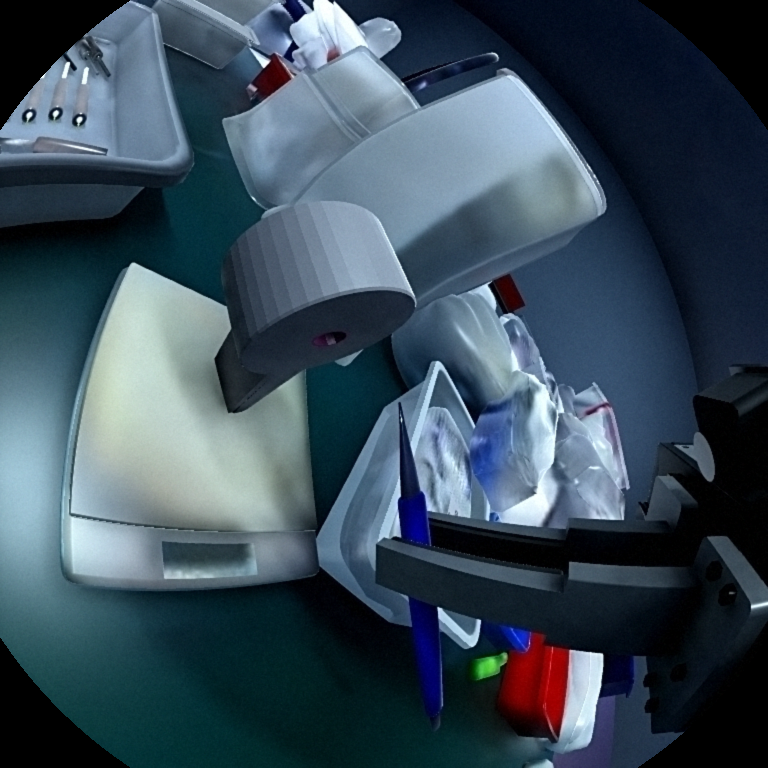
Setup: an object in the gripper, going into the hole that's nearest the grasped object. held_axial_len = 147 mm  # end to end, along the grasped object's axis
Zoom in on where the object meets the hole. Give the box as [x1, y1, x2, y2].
[240, 290, 510, 560]
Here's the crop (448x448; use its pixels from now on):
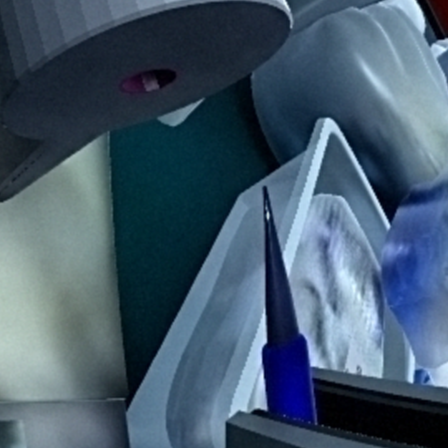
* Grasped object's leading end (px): (264, 185)
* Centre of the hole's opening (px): (150, 81)
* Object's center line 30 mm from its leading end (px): (287, 366)
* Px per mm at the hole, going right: 6.5
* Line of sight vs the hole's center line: 72°
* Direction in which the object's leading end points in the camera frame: [-0.13, -0.99, 0.03]
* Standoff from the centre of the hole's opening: 21 mm
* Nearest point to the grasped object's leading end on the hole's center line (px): (196, 209)

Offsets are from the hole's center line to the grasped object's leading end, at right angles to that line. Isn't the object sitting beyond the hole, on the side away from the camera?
Yes

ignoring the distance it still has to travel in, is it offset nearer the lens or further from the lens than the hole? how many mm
further from the lens, 4 mm

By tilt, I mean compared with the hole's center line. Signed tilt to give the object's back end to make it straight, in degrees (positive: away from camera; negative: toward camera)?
-6°

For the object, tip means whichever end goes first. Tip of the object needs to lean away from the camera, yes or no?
Yes

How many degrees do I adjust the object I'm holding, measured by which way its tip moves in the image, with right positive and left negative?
-13°

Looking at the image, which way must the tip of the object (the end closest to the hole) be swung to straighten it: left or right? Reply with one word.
left
